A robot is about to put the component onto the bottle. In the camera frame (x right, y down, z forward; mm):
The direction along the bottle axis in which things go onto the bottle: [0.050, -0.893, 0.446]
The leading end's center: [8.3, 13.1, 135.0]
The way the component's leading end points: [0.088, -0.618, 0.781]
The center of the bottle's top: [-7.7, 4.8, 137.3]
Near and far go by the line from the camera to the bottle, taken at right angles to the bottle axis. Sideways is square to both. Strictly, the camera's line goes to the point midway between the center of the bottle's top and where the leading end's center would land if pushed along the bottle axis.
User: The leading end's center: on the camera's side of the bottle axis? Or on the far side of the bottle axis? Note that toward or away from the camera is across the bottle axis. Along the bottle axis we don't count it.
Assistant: far side
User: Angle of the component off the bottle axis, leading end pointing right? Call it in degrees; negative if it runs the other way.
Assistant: 3
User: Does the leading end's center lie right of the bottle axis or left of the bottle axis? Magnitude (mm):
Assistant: right, 16.4 mm
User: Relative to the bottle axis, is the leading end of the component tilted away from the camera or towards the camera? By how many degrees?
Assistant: away, 25°
